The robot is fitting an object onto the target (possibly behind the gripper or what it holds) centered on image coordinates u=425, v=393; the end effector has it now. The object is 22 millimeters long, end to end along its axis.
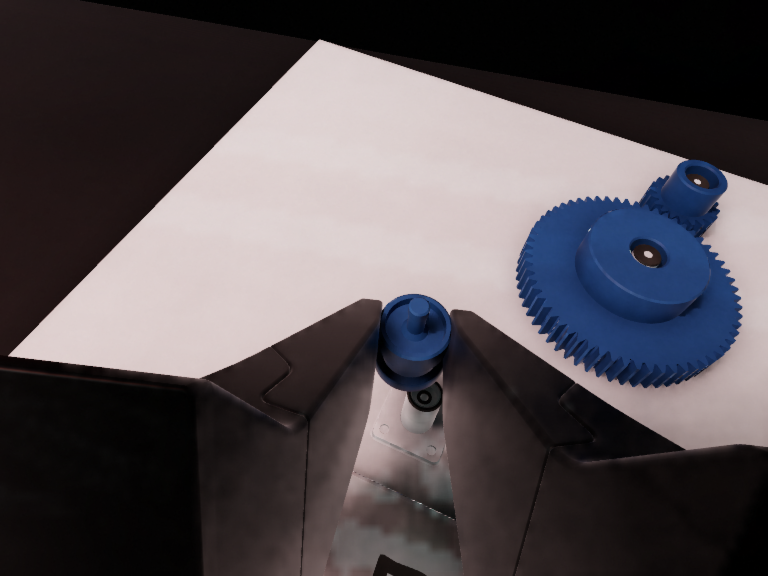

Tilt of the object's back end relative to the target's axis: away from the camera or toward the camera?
toward
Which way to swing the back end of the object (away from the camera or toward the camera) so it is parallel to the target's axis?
away
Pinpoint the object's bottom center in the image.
(408, 358)
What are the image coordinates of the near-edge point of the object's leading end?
(398, 390)
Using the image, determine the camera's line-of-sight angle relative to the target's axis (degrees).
25 degrees
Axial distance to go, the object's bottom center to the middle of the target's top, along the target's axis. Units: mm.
15.3 mm
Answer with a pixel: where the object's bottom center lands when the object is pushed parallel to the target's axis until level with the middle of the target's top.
(400, 388)
